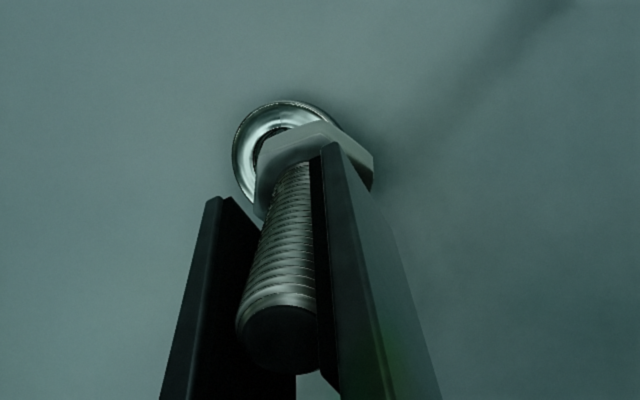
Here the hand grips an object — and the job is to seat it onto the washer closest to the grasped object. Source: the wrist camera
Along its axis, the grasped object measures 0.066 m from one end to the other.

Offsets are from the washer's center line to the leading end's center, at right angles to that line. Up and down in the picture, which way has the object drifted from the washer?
Down
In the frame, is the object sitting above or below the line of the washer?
Below
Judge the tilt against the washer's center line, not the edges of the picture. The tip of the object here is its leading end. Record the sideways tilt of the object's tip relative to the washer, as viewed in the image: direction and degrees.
Left, 14.6°
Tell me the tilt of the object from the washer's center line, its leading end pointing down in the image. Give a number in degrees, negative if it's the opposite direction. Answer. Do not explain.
-8.8
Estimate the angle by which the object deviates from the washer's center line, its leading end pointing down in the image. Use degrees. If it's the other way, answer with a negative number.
-8.8
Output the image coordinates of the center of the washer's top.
[287, 164]
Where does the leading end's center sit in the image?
[315, 174]
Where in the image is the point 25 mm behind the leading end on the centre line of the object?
[307, 220]
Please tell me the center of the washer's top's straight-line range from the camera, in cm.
15.9 cm
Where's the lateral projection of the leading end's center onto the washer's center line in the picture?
[280, 169]
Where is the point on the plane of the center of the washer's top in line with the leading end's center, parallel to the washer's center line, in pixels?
[320, 170]
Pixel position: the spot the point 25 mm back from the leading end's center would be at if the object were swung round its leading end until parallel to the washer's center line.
[280, 203]
